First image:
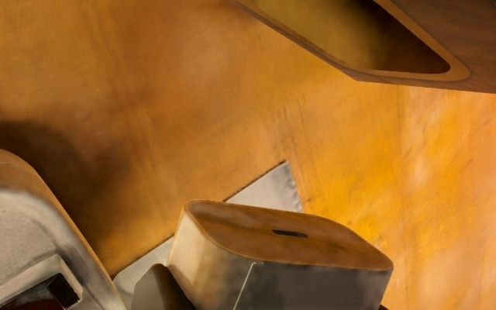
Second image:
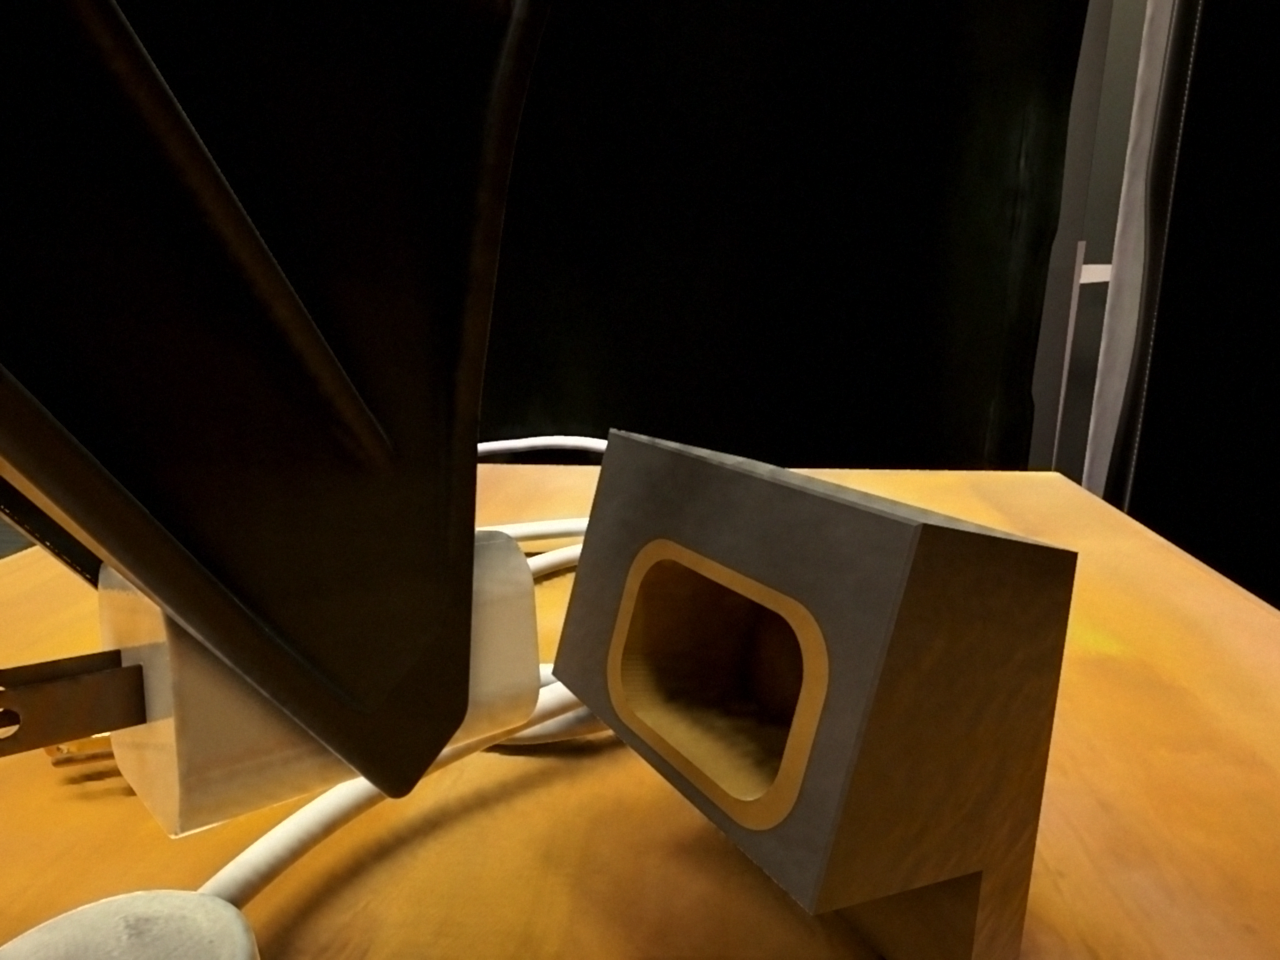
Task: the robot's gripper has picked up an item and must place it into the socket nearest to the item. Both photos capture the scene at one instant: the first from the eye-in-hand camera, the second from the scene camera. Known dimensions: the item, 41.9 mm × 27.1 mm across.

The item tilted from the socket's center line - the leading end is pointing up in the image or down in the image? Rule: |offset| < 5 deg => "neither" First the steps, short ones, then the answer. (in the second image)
Leading end at [457, 617]
50 mm back along its center line: [38, 702]
If it were straight, that would be at [41, 599]
The difference has a component of 103.7 px down in the image
At about 9.49 px/mm, that's 103.7 / 9.49 = 10.9 mm
Its back end leans asin(10.9 / 50) = 13° that way, so its leading end points up in the image
=> Up
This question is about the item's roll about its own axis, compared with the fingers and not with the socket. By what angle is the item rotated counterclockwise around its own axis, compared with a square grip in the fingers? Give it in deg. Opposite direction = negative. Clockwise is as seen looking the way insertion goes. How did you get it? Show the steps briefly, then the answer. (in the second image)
Across its leading end, its midline runs from [451, 528] to [464, 707]
Square in the fingers, that would run from [451, 528] to [464, 707]
So it's rolled about 0°
=> 0
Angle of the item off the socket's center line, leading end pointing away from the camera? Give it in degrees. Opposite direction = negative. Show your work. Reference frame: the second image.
If it were straight, the item would be seen about 67° from end-on
It's seen about 62° from end-on
Its back end leans 67 - 62 = 5° towards the camera, so its leading end points away from the camera
=> 5
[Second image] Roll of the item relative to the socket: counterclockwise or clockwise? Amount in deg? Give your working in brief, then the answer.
Across its leading end, its midline runs from [451, 528] to [464, 707]
Matched to the socket, that would run from [463, 531] to [452, 700]
So it's rolled about 14° counterclockwise
=> Counterclockwise, 14 deg
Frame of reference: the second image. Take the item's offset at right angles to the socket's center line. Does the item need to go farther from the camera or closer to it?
Closer to the camera, by 4.1 mm.
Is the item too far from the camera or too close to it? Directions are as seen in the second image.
Too far from the camera, by 4.1 mm.
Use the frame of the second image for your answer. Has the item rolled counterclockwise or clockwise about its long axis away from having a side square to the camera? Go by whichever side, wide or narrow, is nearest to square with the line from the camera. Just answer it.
Clockwise
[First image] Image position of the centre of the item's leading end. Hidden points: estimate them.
[290, 233]
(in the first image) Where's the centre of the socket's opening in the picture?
[352, 35]
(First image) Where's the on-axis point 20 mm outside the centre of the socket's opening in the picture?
[325, 122]
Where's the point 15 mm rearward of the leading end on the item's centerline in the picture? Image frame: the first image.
[268, 299]
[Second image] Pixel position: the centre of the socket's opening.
[699, 668]
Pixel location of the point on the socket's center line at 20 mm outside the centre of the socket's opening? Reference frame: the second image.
[605, 667]
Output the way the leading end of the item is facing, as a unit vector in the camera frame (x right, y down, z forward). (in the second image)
[0.73, -0.06, 0.68]
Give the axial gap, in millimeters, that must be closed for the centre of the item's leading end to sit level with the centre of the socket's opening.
44.4 mm
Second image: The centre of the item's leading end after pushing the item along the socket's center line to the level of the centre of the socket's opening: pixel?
[685, 627]
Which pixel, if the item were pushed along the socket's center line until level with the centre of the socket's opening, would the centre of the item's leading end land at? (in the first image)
[354, 22]
